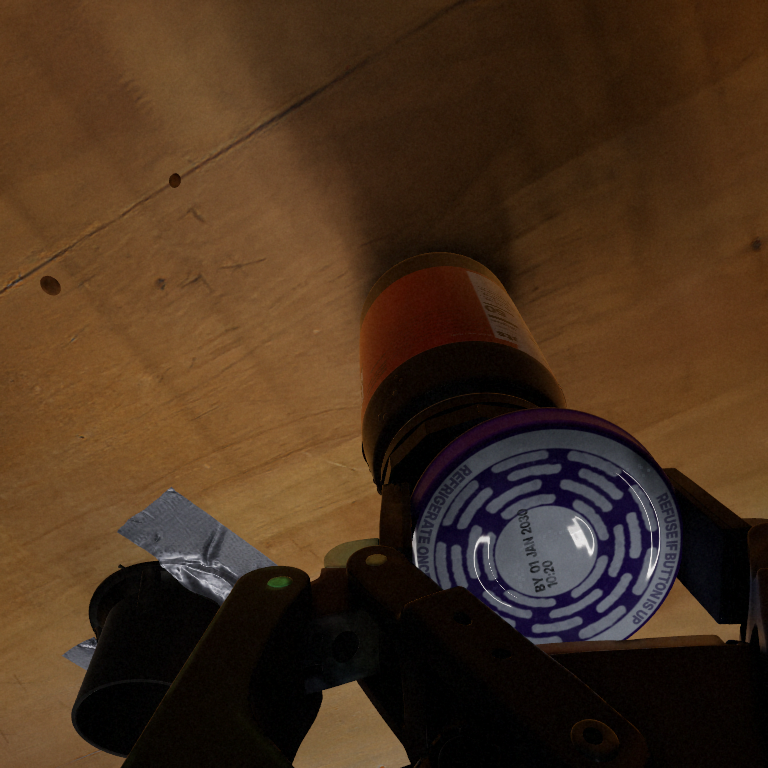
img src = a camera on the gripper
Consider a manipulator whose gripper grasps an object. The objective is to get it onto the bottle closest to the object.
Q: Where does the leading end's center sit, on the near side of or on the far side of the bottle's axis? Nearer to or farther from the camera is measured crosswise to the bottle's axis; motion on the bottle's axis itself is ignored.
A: Near side
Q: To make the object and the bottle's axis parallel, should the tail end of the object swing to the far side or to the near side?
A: Far side
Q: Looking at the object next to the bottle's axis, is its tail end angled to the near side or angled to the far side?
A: Near side
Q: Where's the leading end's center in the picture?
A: (537, 534)
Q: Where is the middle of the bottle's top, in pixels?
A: (483, 501)
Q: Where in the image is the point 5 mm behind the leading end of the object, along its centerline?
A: (542, 545)
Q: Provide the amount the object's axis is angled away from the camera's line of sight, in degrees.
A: 32.8
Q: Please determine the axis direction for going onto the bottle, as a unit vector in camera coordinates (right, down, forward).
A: [-0.04, -0.50, 0.86]
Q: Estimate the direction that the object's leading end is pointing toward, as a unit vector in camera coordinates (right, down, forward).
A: [-0.01, -0.27, 0.96]
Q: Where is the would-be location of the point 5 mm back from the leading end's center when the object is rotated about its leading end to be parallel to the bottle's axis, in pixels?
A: (542, 549)
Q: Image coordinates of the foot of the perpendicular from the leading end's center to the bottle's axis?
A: (502, 571)
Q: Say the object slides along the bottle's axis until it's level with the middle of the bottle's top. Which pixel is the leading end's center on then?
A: (512, 466)
